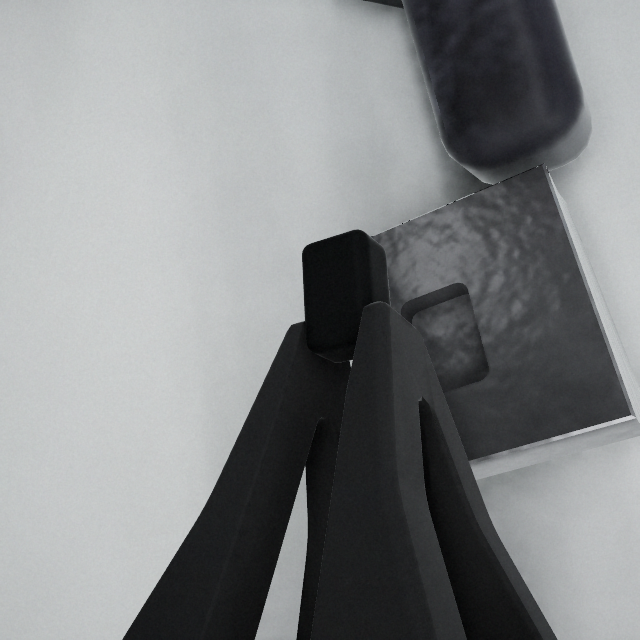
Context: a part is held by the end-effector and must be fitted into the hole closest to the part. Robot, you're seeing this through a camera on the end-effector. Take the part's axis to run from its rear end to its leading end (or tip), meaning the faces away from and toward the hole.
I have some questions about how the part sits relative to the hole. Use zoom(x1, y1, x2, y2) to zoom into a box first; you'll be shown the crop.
zoom(240, 180, 580, 520)
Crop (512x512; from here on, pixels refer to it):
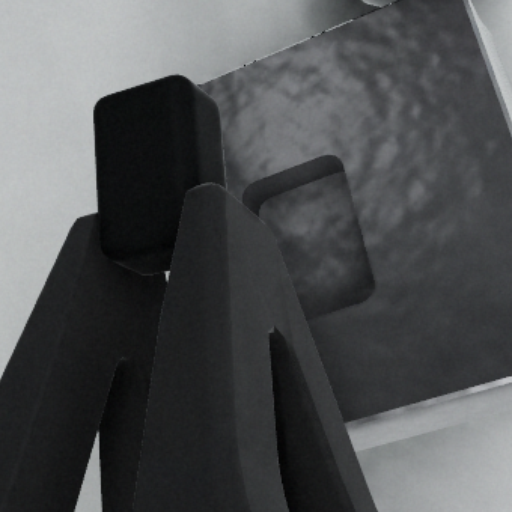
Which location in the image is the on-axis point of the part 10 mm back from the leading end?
[138, 161]
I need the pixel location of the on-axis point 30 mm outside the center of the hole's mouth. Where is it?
[211, 149]
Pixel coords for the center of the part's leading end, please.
[182, 190]
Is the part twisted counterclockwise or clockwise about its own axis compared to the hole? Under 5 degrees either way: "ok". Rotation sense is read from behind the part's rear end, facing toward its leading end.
Clockwise
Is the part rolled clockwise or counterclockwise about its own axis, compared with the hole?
Clockwise
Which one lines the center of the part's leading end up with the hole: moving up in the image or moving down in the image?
Up
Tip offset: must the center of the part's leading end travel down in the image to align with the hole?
No
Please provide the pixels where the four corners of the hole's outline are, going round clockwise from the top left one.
[239, 187], [339, 149], [378, 297], [270, 332]
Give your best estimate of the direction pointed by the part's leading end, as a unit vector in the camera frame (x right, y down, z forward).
[0.51, 0.28, 0.82]
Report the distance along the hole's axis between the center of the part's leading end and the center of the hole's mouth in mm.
29.7 mm
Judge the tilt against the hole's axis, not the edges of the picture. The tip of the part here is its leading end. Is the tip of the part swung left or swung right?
It's swung right.
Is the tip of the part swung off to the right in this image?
Yes.
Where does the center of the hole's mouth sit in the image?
[305, 239]
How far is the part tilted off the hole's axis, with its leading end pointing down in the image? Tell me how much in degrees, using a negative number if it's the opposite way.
-4.3
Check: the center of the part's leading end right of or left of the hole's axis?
Left
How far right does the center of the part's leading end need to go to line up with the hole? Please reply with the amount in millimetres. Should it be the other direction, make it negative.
3.7
